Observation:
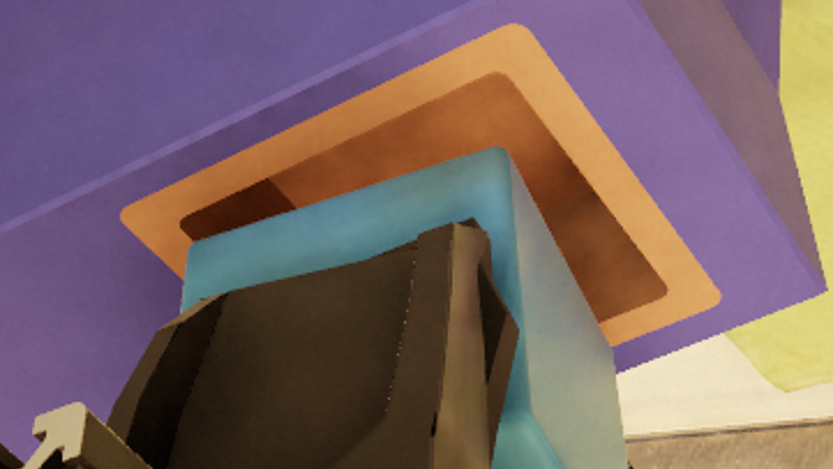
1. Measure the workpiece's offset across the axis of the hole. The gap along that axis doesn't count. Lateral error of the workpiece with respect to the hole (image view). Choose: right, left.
Left

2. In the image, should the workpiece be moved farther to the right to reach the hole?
Yes

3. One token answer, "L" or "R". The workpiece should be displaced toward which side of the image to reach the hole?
R

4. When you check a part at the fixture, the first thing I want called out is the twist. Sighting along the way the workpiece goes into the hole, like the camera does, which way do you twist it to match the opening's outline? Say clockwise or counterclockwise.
counterclockwise

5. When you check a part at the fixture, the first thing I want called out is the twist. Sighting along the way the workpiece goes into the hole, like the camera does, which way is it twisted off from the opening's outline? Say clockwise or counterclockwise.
clockwise

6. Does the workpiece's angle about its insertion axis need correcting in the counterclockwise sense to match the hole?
Yes.
